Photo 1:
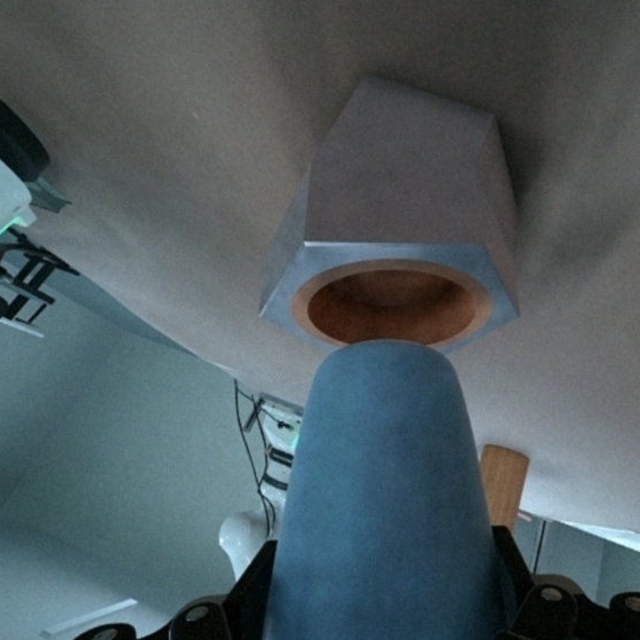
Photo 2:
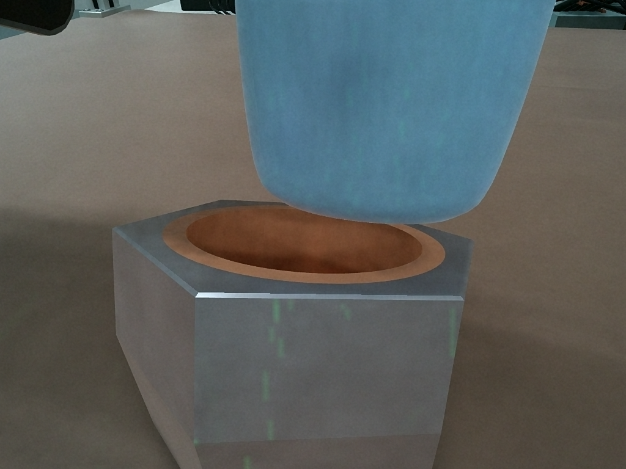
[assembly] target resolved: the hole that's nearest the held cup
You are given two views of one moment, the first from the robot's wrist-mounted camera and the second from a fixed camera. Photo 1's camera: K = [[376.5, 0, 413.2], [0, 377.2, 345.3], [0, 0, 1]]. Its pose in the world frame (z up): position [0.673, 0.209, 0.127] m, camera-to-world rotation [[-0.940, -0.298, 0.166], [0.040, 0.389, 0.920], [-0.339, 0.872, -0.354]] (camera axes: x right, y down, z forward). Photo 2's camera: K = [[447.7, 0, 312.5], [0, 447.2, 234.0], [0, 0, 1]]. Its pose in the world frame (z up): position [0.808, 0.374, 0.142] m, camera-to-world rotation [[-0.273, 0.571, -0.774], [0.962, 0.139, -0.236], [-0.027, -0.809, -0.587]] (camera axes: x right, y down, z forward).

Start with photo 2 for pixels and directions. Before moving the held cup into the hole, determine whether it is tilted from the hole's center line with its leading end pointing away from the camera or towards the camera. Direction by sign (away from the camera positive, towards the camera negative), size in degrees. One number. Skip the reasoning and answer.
0

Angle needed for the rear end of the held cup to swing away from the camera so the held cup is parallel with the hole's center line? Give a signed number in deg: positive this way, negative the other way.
0

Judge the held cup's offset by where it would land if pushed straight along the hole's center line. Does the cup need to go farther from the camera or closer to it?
Farther from the camera, by 7.8 mm.

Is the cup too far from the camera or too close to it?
Too close to the camera, by 7.8 mm.
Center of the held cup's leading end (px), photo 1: (386, 360)
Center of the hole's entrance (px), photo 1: (393, 317)
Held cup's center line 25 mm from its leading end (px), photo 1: (386, 418)
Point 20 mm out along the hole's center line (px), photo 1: (393, 364)
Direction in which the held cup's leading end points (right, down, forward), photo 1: [-0.03, -0.92, 0.39]
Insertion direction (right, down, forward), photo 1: [-0.04, -0.92, 0.39]
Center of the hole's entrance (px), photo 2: (305, 233)
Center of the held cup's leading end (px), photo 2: (366, 203)
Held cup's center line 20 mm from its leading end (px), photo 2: (374, 125)
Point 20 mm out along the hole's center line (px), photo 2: (310, 163)
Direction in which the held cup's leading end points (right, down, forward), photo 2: [-0.07, 0.96, 0.26]
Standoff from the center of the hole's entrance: 11.5 mm
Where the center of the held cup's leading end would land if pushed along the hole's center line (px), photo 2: (361, 246)
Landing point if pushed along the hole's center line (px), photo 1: (386, 335)

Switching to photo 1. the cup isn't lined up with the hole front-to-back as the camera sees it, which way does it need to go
forward, toward the camera

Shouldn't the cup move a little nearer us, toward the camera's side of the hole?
Yes
